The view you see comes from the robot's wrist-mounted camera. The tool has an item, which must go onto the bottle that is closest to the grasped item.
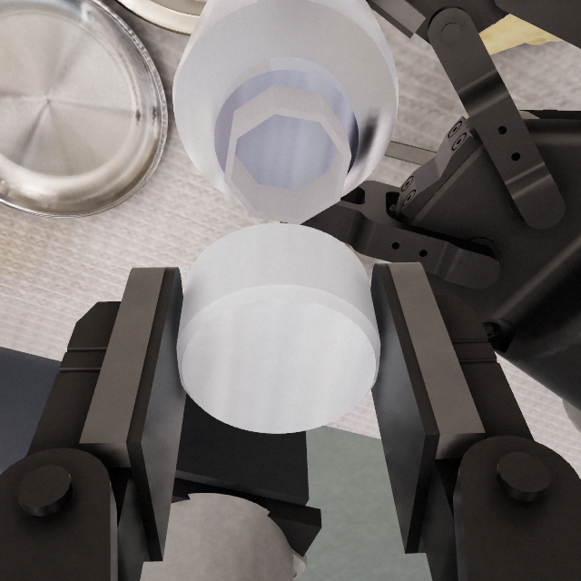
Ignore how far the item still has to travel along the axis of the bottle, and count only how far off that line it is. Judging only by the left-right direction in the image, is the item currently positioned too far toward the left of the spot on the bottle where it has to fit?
Yes
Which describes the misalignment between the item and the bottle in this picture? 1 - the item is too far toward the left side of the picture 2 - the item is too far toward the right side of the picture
1
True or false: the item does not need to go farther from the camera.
True
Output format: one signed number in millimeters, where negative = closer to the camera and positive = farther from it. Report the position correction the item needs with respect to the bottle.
-8.8
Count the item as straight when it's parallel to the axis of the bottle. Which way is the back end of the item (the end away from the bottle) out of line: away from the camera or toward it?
Away from the camera
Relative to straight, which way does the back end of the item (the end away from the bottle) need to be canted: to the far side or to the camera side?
Camera side
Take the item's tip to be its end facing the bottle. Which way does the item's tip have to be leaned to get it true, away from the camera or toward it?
Away
